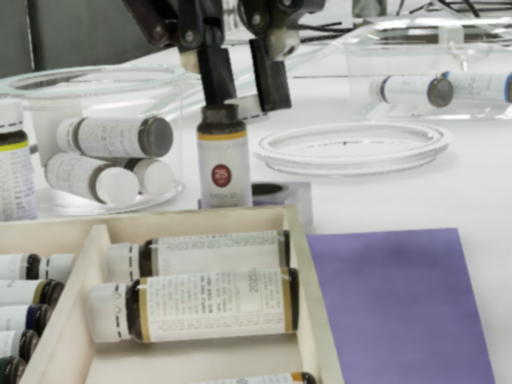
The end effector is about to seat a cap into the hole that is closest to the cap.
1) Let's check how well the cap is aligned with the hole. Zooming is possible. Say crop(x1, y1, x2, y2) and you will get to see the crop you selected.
crop(160, 40, 340, 220)
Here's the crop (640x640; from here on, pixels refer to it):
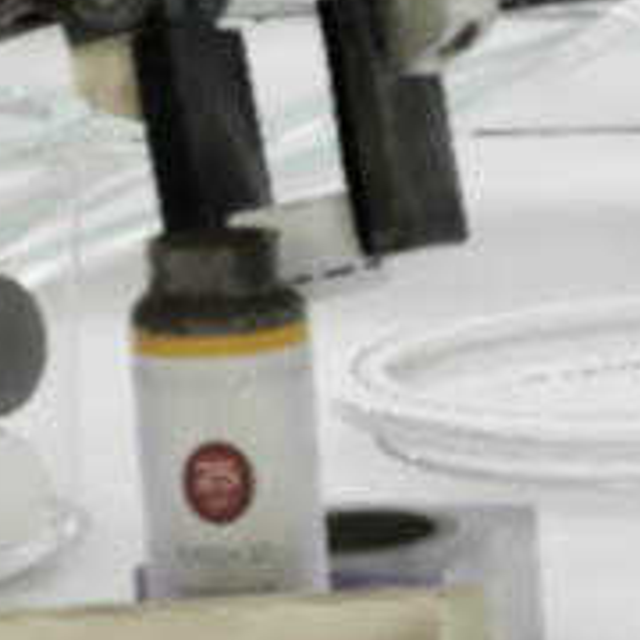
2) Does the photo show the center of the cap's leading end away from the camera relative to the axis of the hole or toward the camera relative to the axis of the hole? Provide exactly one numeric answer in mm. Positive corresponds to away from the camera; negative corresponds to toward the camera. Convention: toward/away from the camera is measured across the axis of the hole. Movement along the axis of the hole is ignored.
-1.6
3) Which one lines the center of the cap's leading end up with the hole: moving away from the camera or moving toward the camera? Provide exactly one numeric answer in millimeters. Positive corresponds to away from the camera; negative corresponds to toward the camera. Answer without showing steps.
+1.6
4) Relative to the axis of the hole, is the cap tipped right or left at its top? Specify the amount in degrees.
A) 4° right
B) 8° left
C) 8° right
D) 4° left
B
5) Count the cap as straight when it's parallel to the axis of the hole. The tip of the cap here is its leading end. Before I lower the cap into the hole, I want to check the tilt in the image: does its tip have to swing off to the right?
No
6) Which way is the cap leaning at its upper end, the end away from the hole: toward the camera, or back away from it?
Back away from it
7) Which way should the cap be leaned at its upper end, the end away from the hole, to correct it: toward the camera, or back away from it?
Toward the camera
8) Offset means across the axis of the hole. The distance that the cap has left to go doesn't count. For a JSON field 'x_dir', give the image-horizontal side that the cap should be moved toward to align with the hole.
right
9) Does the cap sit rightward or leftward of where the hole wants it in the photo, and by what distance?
Leftward, 2.1 mm
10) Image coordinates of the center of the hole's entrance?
(350, 531)
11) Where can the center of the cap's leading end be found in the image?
(320, 296)
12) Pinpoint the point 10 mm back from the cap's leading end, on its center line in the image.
(306, 226)
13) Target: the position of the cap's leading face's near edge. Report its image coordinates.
(319, 300)
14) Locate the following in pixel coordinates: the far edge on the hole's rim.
(349, 511)
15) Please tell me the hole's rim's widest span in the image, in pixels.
175
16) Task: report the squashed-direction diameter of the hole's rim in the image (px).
40
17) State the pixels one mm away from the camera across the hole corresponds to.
1.6
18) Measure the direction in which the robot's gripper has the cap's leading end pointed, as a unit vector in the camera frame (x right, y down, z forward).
[0.21, 0.97, 0.11]
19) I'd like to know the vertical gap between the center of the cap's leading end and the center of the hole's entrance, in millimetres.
34.6
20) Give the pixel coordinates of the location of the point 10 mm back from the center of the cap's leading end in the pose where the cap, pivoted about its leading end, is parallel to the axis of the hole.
(316, 226)
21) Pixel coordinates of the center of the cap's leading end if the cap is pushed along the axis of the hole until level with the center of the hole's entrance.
(336, 535)
